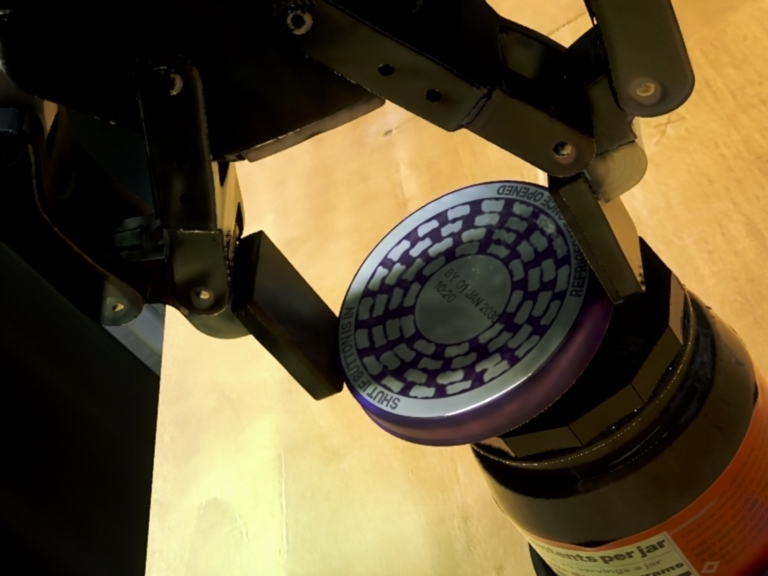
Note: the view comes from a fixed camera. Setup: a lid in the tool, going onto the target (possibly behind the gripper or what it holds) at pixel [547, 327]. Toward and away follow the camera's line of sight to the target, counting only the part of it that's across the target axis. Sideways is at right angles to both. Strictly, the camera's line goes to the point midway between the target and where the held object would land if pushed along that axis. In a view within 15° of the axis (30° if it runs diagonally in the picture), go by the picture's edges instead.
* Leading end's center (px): [476, 316]
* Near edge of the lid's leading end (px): [545, 411]
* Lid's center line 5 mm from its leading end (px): [467, 304]
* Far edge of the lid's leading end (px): [419, 237]
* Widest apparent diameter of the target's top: 264 px
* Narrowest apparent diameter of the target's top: 172 px
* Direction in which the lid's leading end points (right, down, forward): [0.49, 0.55, 0.68]
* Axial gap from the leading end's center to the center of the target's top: 10.0 mm
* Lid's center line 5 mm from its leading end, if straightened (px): [466, 302]
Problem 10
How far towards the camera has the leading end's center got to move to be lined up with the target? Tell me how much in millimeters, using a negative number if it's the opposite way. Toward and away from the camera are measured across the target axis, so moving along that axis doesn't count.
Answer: +6.2
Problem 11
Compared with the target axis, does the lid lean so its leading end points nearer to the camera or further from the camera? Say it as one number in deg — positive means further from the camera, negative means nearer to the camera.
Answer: +8
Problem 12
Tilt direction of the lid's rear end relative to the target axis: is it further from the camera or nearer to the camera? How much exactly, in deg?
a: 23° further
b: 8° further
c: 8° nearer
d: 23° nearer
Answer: c
